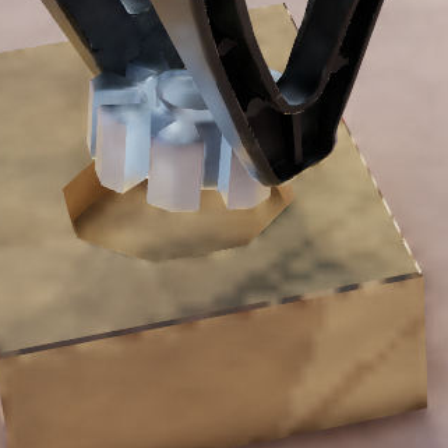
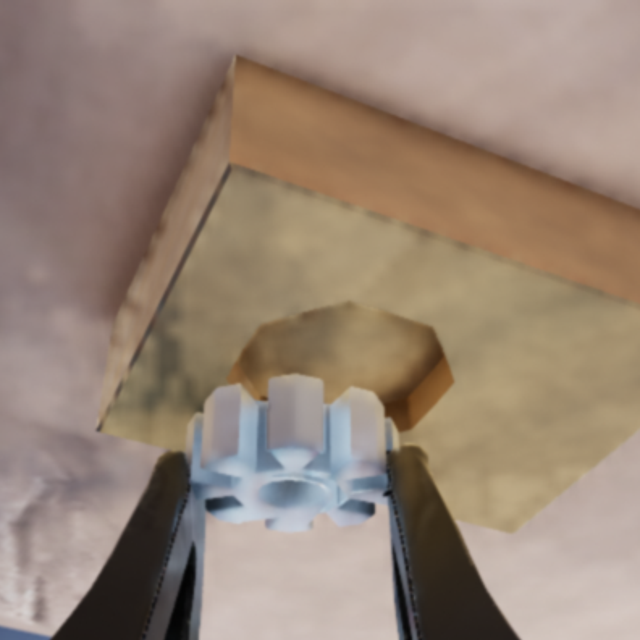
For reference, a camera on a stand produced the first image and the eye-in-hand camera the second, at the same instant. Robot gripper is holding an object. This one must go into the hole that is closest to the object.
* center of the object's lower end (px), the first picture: [191, 163]
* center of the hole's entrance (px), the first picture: [177, 193]
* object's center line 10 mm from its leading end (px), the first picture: [195, 104]
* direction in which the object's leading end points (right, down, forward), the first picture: [-0.08, 0.85, 0.53]
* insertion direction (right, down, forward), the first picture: [0.07, 0.80, 0.60]
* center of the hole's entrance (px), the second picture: [340, 380]
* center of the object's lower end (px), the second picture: [292, 423]
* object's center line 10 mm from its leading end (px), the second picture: [291, 482]
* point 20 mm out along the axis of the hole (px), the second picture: [345, 482]
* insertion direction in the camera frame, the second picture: [0.00, -0.75, 0.66]
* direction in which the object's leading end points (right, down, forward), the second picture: [0.02, -0.85, 0.52]
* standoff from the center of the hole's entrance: 0.010 m
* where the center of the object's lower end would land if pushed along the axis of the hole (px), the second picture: [292, 373]
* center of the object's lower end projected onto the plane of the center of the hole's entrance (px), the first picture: [197, 218]
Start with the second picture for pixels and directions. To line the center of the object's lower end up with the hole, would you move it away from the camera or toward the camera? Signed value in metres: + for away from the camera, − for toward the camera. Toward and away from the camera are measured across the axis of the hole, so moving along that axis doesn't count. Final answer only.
0.002
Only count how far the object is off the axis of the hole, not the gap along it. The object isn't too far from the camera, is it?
No, it isn't.
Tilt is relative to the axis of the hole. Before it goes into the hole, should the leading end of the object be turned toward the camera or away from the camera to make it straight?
away
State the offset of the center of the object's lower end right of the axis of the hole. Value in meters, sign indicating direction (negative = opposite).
-0.008
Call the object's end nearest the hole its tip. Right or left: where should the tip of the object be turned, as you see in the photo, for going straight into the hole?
left
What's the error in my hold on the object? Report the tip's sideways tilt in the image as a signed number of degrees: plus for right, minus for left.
2°
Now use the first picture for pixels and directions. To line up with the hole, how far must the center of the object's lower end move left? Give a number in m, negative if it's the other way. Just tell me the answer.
0.003
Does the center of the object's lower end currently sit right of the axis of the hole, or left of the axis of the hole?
right
